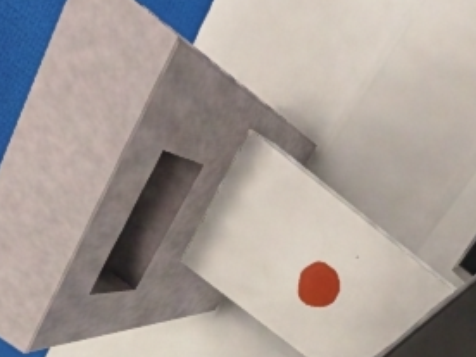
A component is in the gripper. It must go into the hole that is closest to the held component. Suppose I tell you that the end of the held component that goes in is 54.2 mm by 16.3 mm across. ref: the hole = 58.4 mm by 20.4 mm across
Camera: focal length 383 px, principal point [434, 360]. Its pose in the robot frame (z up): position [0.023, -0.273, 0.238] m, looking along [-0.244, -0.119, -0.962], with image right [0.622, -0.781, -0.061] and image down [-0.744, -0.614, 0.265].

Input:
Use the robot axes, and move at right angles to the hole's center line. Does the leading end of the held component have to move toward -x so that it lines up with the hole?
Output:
Yes

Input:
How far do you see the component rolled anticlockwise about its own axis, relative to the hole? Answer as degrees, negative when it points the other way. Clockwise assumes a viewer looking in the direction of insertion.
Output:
1

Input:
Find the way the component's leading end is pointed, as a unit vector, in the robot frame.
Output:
[-0.02, 1.00, -0.06]

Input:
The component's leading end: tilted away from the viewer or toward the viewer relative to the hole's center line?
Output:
Away

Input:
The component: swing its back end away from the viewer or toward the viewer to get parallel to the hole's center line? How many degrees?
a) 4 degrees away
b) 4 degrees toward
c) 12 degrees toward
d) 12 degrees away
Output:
a

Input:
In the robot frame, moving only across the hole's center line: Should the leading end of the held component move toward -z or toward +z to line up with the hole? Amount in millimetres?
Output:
+z, 10.0 mm

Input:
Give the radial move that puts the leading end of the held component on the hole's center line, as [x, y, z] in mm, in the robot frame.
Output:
[-23.6, 0.0, 10.0]

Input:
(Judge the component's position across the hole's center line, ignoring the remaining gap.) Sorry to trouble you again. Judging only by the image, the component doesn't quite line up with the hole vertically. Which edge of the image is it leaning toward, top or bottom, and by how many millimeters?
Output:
Top, 25.6 mm

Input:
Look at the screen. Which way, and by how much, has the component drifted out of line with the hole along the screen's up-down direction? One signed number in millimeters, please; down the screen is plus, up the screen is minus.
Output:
-25.6 mm
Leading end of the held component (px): [227, 201]
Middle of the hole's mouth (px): [147, 228]
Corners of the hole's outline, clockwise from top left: [162, 150], [204, 164], [135, 290], [88, 294]
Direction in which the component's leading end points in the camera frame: [-0.79, -0.61, -0.06]
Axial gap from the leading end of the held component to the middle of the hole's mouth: 13.4 mm
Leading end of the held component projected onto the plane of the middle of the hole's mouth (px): [196, 177]
